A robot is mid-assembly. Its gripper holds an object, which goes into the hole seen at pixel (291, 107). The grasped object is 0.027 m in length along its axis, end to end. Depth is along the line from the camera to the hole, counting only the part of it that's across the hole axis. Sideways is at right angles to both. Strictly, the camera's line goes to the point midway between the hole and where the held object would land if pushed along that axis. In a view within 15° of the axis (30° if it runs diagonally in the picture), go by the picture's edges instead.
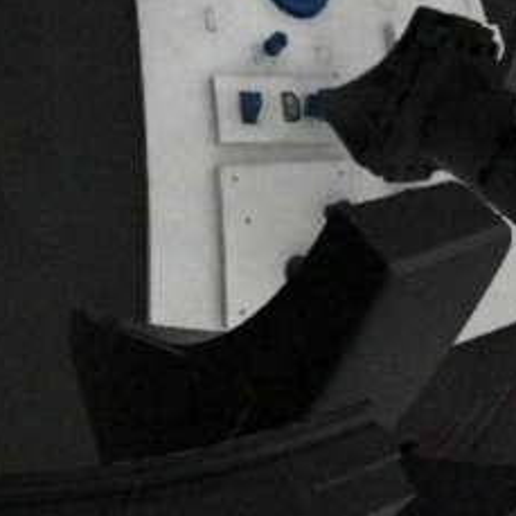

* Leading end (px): (309, 106)
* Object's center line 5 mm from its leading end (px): (313, 106)
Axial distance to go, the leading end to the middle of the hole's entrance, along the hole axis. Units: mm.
Hard to tell from this far: roughly 0 to 22 mm. A closer look would settle it.
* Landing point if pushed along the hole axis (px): (306, 108)
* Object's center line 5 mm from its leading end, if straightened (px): (312, 104)
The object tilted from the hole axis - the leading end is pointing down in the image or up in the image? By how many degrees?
Unclear from this view: probably between 28° up and 11° down. A closer look or another angle would help.
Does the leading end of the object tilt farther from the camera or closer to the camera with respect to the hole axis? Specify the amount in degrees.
Unclear from this view: probably between 31° closer and 8° farther. I'd look again from closer, or from another side.
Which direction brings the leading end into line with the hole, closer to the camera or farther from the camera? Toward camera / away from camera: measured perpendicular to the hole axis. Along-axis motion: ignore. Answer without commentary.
Closer
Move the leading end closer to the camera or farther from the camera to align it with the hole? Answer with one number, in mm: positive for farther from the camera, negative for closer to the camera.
-11.3
